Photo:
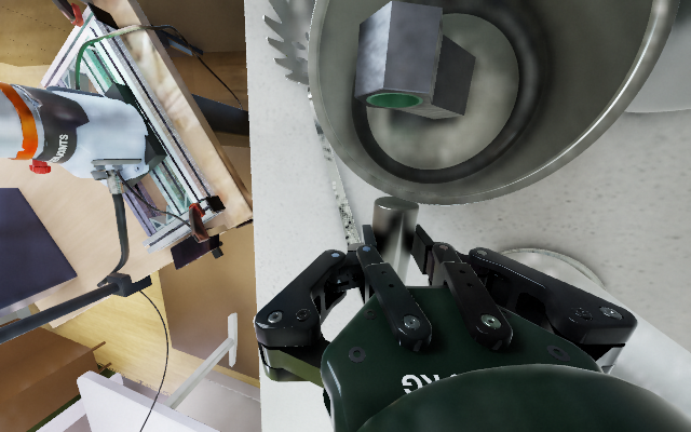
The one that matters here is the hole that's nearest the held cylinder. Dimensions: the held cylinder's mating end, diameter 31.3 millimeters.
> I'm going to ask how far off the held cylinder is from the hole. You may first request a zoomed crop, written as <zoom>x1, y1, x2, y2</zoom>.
<zoom>280, 30, 600, 350</zoom>
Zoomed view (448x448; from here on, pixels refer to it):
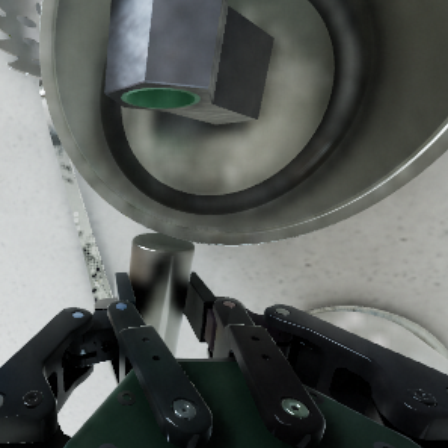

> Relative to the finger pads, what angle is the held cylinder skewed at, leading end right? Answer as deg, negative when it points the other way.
3

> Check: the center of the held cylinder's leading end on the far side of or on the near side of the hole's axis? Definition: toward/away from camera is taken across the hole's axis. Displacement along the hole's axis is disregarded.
Near side

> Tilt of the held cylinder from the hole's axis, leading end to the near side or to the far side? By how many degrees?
Near side, 7°
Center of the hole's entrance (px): (159, 99)
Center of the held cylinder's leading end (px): (163, 240)
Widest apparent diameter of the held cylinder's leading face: 64 px
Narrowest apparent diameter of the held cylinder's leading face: 18 px
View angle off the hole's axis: 76°
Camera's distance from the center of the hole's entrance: 18.1 cm
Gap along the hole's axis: 69.9 mm
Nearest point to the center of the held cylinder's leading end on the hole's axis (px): (144, 231)
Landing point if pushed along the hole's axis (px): (183, 85)
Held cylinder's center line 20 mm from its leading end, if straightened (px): (158, 278)
